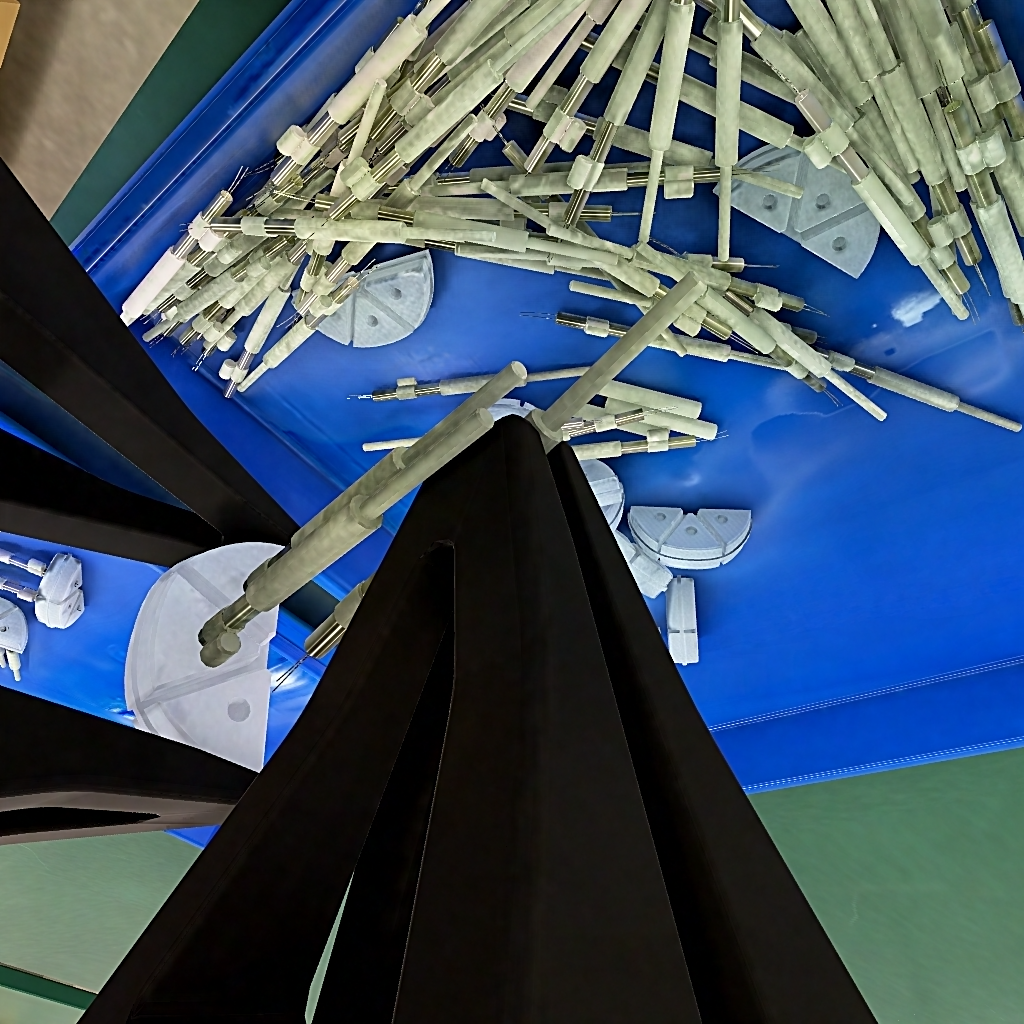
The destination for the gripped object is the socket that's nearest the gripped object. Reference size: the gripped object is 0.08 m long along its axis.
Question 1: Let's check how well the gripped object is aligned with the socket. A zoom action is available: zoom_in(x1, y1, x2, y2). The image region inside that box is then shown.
zoom_in(170, 580, 360, 770)
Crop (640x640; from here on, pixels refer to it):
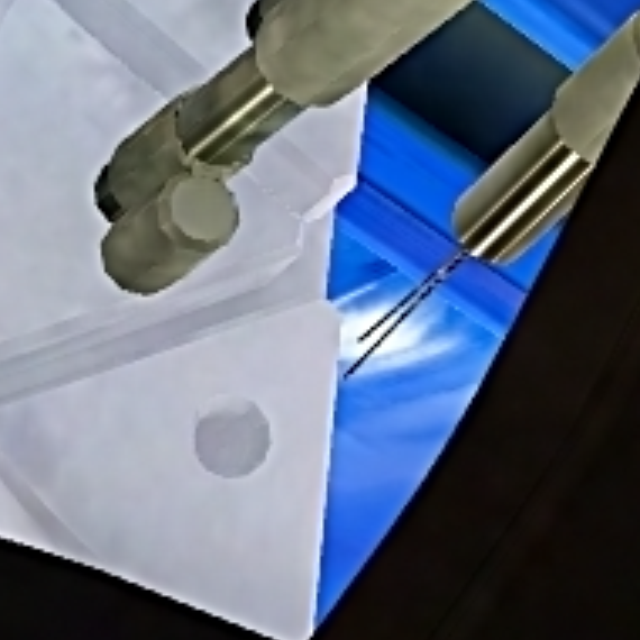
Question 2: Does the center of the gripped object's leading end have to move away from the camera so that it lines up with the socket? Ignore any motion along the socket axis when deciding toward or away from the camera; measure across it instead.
no
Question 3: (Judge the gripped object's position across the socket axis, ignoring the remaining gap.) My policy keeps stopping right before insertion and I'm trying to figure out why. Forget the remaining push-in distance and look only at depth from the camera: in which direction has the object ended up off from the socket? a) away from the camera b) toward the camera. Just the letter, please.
a
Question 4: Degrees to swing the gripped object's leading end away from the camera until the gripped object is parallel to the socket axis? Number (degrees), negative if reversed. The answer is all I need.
6.4
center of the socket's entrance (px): [227, 437]
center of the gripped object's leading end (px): [352, 358]
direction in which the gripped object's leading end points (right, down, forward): [-0.65, 0.59, 0.49]
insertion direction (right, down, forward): [-0.67, 0.44, 0.59]
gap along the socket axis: 7.2 mm
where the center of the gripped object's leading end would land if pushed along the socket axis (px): [273, 408]
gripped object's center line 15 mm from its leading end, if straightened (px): [539, 241]
